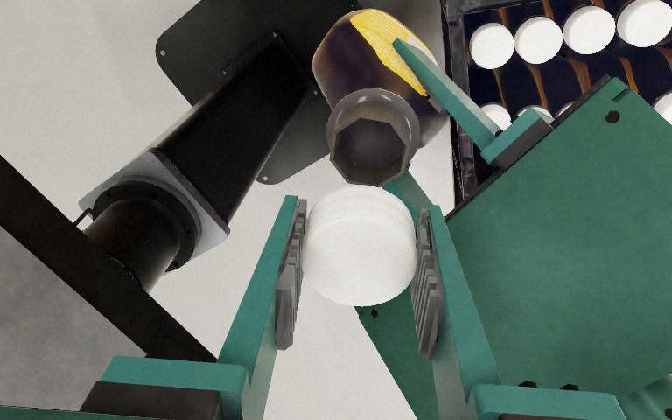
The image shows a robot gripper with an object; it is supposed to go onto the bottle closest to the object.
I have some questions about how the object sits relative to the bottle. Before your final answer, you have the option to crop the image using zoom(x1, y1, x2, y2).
zoom(230, 80, 520, 370)
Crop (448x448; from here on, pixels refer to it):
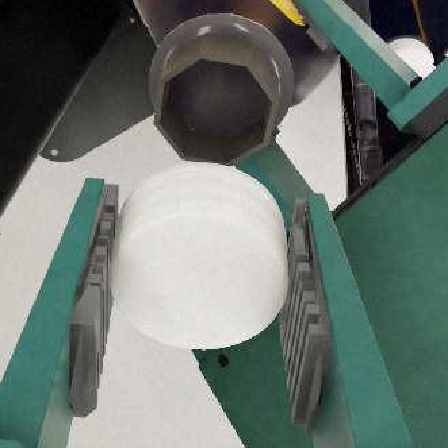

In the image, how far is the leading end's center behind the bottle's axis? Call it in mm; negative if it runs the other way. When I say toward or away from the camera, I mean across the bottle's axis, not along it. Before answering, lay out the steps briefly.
Leading end at (200, 232), bottle at (213, 113)
Gap along the axis ≈ 31.1 mm
Pushed straight on, it lands at (211, 165)
Its miss has a component of 51.6 px away from the viewer
Scale that way ≈ 3.53 px/mm
Offset = 51.6 / 3.53 = 14.6 mm
=> +14.6

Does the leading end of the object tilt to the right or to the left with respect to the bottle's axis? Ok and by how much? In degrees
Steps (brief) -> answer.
Leading end at (200, 232)
10 mm back along its center line: (199, 260)
If it were straight, that would be at (196, 259)
The difference has a component of 3.0 px to the right
At about 4.76 px/mm, that's 3.0 / 4.76 = 0.6 mm
Its rear end leans asin(0.6 / 10) = 3° that way, so its leading end points to the left
=> Left, 3°

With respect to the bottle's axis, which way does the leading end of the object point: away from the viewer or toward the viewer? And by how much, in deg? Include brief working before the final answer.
If it were straight, the object would be seen about 35° from end-on
It's seen about 35° from end-on
Its rear end leans 35 - 35 = 0°
=> 0°

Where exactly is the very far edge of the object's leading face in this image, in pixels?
(189, 295)

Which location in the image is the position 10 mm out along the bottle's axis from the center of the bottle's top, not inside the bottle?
(210, 131)

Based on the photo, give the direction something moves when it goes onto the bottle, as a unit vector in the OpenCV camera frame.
[0.14, -0.52, 0.84]

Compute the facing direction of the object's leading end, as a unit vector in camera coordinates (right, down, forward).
[0.07, -0.54, 0.84]
